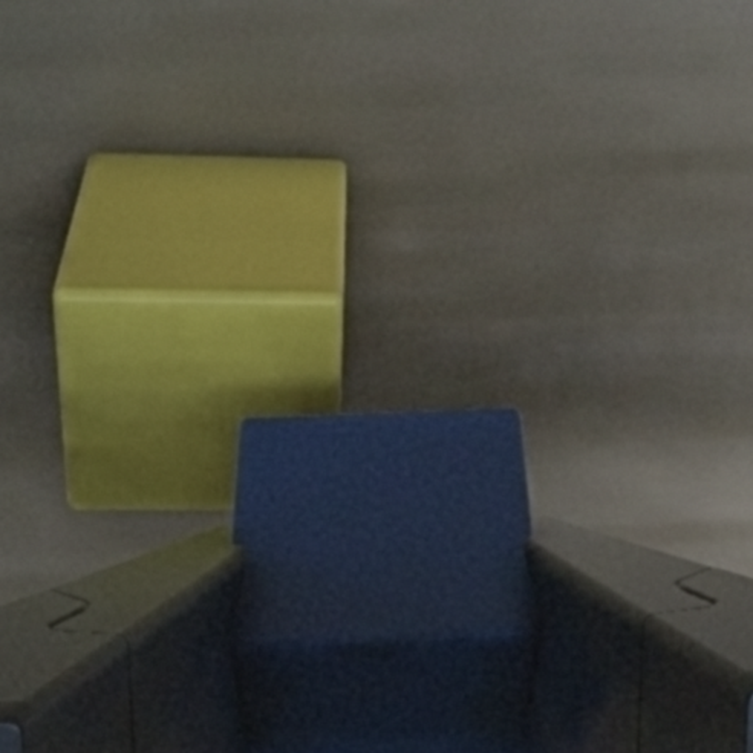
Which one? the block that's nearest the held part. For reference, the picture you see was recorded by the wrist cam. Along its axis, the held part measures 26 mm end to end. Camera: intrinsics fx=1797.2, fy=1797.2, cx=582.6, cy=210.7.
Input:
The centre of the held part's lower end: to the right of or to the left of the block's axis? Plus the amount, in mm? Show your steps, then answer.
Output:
Leading end at [384, 499], block at [201, 409]
Gap along the axis ≈ 11.6 mm
Pushed straight on, it lands at [383, 422]
Its miss has a component of 182.9 px to the right
Scale that way ≈ 10.16 px/mm
Offset = 182.9 / 10.16 = 18.0 mm
Final answer: Right, 18.0 mm

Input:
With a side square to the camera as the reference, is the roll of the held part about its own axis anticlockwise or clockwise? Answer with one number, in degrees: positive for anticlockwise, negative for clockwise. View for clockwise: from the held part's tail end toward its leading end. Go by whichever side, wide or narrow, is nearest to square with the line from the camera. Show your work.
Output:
Across its leading end, its midline runs from [248, 504] to [518, 493]
Square to the camera, that would run from [248, 503] to [518, 494]
So it's rolled about 1° anticlockwise
Final answer: 1

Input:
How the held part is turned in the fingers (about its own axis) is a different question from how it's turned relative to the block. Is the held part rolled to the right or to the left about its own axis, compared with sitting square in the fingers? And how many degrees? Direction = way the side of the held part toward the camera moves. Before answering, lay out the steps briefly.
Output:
Across its leading end, its midline runs from [248, 504] to [518, 493]
Square in the fingers, that would run from [248, 502] to [518, 495]
So it's rolled about 1° to the left
Final answer: Left, 1 degree

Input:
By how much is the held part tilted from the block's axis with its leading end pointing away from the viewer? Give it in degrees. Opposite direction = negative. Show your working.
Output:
If it were straight, the held part would be seen about 41° from end-on
It's seen about 48° from end-on
Its tail end leans 48 - 41 = 7° away from the viewer, so its leading end points toward the viewer
Final answer: -7

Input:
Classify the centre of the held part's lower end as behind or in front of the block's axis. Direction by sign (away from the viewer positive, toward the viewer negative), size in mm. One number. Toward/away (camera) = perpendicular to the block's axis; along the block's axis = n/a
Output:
0.8

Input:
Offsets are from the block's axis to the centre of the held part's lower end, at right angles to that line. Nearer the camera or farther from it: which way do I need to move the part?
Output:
Nearer the camera.

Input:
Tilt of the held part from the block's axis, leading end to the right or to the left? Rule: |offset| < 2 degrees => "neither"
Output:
neither

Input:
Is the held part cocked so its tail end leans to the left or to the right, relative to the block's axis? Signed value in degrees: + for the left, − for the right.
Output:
-1

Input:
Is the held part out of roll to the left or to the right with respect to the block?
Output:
Left

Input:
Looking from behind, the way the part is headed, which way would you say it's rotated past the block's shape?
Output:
Counterclockwise.
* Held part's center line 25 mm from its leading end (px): [387, 721]
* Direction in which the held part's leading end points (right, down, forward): [-0.10, -0.62, 0.78]
